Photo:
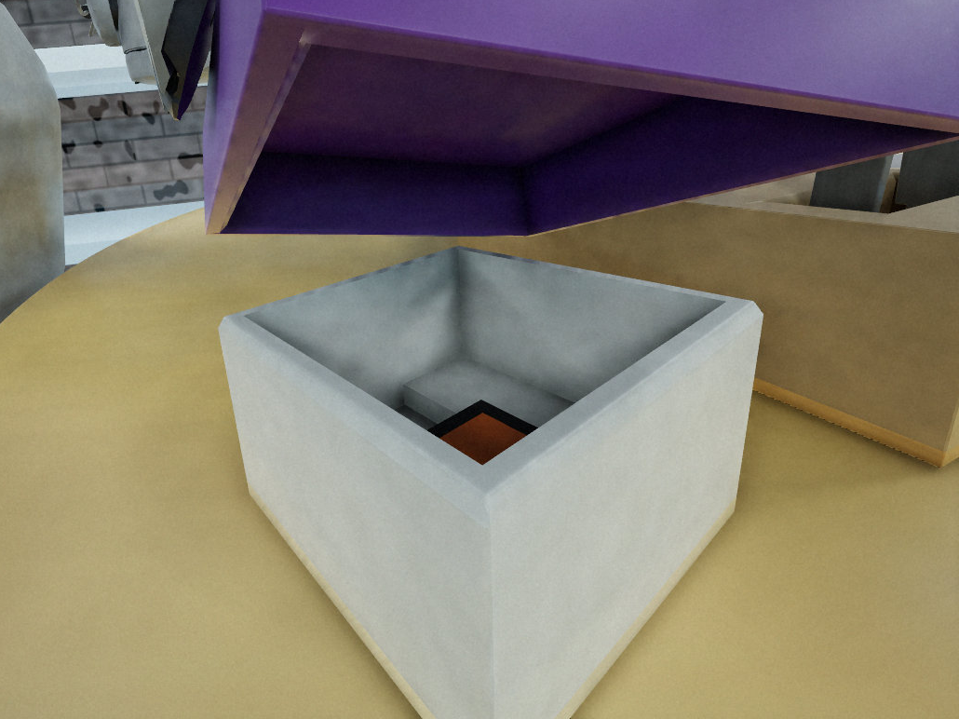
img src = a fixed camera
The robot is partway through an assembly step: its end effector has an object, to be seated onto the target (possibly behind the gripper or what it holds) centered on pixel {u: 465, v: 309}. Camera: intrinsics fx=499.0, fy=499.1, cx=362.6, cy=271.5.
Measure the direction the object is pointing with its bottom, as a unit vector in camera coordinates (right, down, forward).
[0.05, 1.00, -0.07]

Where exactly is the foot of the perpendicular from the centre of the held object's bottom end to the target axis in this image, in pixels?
(461, 191)

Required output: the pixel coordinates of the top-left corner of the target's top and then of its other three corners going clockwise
(216, 316), (458, 244), (763, 300), (487, 505)

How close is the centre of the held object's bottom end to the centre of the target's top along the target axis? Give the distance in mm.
18 mm

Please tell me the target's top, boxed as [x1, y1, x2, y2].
[216, 244, 763, 505]

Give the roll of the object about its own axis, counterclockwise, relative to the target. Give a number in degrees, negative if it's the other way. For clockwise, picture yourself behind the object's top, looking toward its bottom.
-15

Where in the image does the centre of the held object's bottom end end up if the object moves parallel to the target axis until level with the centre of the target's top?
(487, 327)

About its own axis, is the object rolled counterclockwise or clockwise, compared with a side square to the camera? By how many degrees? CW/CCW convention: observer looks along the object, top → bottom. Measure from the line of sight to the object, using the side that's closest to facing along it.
counterclockwise, 34 deg

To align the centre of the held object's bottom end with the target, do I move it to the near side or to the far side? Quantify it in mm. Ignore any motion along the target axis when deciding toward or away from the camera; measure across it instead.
far side, 7 mm

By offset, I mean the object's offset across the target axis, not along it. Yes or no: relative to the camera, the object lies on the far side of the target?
No

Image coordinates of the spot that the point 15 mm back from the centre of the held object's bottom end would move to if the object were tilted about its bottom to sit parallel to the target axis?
(481, 73)

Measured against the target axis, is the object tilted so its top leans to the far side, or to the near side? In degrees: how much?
far side, 21 deg

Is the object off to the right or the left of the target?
It's off to the right.

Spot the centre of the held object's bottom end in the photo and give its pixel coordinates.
(484, 198)
